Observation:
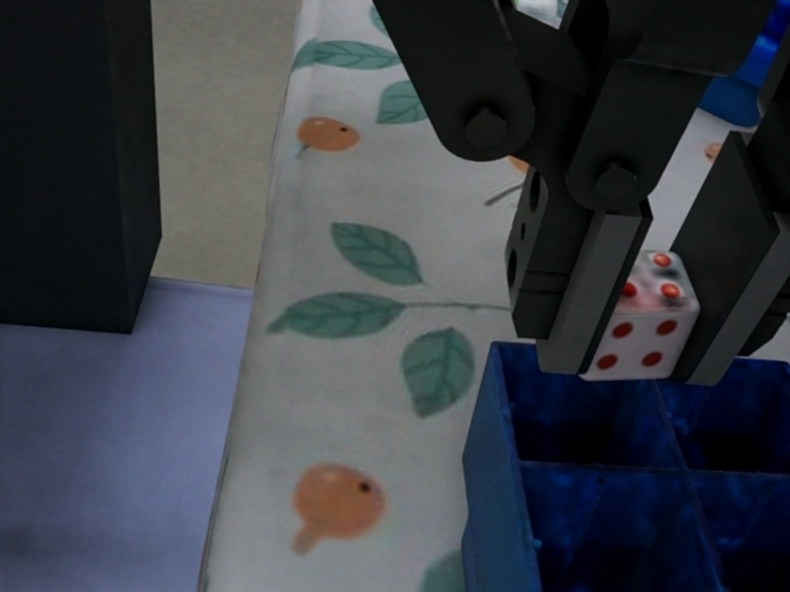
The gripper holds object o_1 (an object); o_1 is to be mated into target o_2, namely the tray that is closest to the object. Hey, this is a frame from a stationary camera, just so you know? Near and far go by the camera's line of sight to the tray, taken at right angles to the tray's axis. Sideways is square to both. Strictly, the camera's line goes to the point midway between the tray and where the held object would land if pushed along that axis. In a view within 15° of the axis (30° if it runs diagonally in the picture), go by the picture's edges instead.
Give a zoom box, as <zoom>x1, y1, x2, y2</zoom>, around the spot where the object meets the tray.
<zoom>410, 260, 740, 590</zoom>
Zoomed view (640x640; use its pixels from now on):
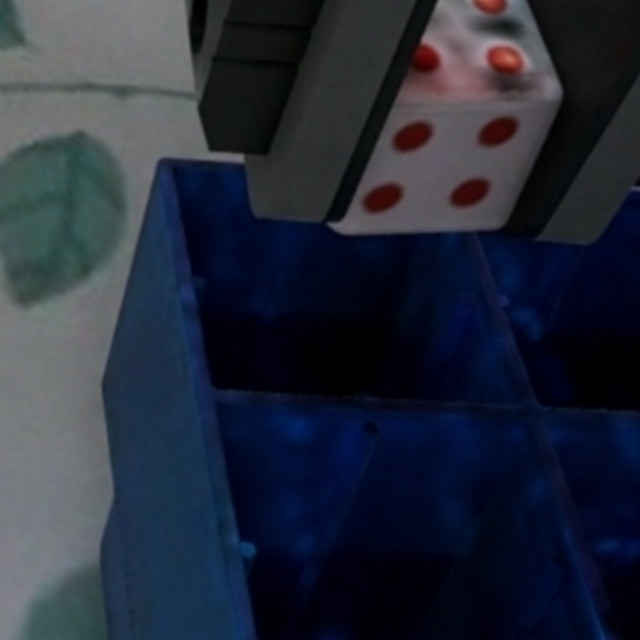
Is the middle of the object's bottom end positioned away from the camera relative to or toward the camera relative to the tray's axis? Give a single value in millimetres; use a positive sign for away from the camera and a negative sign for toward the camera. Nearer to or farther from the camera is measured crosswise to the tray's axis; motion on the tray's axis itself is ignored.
-4.0
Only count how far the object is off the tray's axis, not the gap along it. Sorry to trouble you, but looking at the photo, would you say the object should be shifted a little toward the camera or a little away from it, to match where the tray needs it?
away
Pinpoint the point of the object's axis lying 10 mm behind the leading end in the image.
[432, 92]
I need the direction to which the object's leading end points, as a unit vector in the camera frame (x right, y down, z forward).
[-0.13, 0.75, 0.65]
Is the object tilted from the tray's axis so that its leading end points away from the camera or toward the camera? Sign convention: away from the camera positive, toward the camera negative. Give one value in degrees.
0
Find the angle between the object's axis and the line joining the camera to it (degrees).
50°
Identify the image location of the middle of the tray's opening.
[338, 279]
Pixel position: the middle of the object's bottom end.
[399, 177]
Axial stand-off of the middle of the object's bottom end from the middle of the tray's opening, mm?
17.8 mm
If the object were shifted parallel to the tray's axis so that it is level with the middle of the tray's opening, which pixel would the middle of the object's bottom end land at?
[348, 314]
